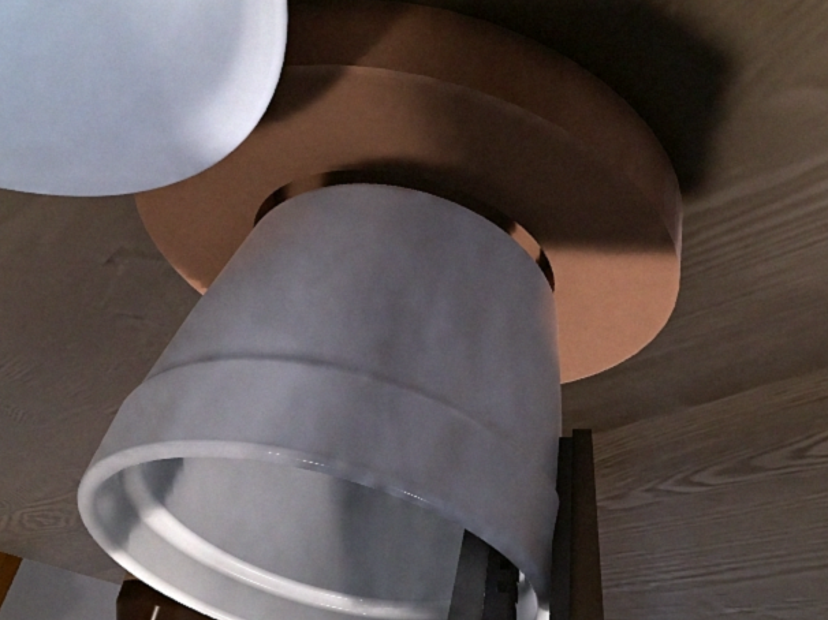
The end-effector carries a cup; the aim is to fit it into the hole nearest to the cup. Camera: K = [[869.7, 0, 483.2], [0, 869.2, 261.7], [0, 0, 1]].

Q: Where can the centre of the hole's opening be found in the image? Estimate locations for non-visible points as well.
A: (403, 269)
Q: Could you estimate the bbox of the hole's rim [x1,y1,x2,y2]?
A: [254, 169, 554, 344]
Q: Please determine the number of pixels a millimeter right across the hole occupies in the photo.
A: 3.9
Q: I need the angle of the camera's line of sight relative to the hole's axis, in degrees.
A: 58.4°
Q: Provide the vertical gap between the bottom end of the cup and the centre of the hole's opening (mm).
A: 17.9 mm
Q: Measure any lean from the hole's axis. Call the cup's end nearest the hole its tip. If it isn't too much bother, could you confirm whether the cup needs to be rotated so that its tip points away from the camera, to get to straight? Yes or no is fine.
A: No
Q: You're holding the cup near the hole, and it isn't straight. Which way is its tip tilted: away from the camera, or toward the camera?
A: away
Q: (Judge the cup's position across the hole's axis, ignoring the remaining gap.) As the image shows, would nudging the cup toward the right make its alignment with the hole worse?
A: Yes
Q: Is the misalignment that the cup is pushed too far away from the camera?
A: No
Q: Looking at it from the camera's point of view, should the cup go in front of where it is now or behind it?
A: behind
